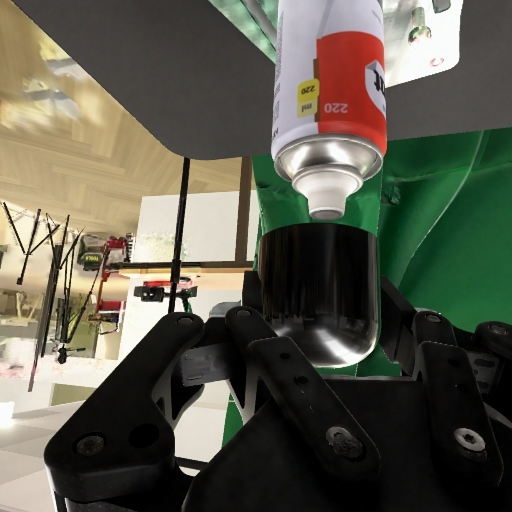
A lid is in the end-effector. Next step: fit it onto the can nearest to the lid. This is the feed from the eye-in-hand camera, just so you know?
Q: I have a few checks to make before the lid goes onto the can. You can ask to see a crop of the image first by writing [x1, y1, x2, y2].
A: [190, 130, 430, 370]
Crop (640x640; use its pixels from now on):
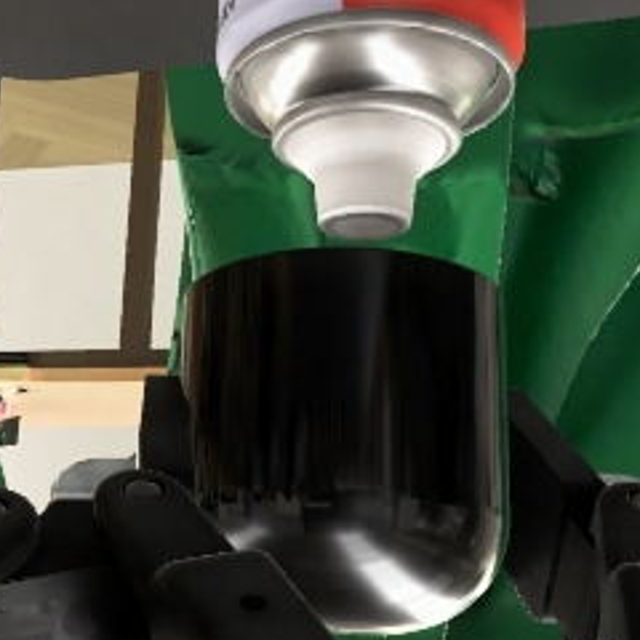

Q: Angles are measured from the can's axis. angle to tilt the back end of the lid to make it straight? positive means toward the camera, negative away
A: -5°

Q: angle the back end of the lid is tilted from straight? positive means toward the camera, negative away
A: +5°

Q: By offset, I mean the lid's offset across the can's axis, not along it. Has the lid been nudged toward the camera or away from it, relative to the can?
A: Away from it

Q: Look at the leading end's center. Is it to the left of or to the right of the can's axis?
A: Left

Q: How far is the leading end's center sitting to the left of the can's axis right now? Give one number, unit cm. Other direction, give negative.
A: 0.39
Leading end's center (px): [339, 308]
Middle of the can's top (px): [364, 227]
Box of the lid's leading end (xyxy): [183, 245, 504, 354]
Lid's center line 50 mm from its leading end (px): [336, 611]
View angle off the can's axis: 70°
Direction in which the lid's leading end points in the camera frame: [0.06, -0.95, 0.31]
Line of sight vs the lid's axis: 70°
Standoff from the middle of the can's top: 1.32 cm
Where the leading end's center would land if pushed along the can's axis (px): [341, 234]
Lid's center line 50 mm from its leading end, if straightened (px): [334, 612]
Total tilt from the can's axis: 5°
